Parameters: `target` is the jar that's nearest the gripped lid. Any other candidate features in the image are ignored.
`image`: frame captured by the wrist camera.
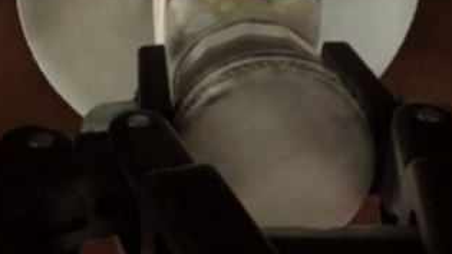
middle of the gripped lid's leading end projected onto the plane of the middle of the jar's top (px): x=252, y=106

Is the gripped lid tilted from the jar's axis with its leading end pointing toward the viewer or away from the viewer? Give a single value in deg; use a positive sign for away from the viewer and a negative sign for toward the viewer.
10

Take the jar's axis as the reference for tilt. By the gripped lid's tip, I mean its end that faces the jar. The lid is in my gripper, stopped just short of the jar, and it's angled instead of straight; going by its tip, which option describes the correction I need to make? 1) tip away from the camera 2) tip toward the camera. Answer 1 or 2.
2
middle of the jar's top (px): x=253, y=105
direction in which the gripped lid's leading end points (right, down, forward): [0.01, -0.25, 0.97]

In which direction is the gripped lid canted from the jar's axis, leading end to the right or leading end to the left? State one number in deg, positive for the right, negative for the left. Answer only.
-3

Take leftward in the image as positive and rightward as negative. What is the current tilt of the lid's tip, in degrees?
3°

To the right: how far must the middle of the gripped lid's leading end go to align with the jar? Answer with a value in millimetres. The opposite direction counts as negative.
0.3

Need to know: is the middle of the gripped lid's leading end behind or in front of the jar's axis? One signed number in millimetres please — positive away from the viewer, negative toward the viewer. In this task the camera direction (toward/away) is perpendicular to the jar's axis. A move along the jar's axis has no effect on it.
0.3
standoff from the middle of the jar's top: 16.2 mm
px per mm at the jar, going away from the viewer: 3.5
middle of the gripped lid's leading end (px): x=264, y=146
